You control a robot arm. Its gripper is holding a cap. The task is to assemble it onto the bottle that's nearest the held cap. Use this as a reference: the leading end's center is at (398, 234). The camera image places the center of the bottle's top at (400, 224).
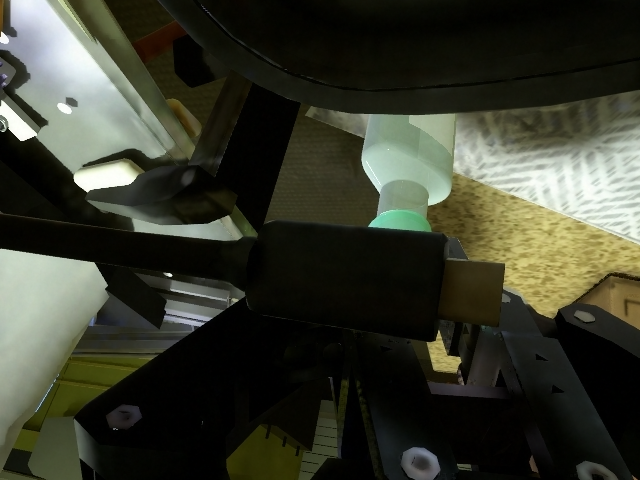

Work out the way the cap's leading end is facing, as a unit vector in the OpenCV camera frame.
[0.03, -0.69, 0.73]
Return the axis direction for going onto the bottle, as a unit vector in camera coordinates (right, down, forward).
[0.19, -0.85, 0.50]
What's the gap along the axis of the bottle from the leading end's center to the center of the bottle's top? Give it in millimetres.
6 mm
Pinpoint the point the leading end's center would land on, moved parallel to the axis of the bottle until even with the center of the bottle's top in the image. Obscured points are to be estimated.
(400, 220)
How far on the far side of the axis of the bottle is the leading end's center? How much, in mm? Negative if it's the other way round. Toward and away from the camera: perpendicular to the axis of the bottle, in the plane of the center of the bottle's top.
-2
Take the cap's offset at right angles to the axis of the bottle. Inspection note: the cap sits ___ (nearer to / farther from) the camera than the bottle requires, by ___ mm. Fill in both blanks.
Nearer to, 2 mm
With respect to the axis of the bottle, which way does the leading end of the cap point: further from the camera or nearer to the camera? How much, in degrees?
16° further
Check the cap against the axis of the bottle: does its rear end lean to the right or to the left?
Right
